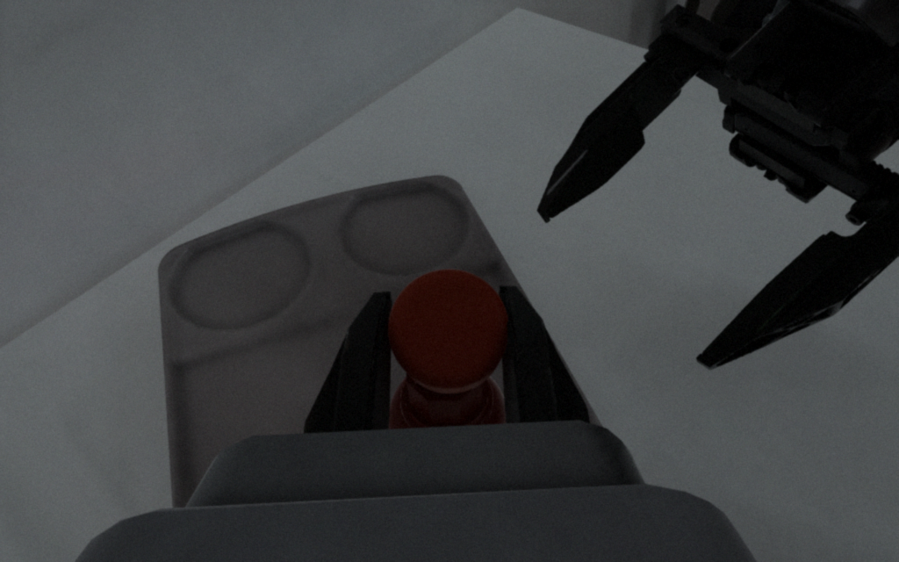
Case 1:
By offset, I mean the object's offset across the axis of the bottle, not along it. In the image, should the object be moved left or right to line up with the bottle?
Left

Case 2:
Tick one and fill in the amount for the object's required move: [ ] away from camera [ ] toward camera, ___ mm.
Away from camera, 3.0 mm

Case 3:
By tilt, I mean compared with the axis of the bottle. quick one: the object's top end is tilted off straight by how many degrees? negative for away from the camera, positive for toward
+23.9°

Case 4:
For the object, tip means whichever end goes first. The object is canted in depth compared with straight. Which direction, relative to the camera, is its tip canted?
Away from the camera
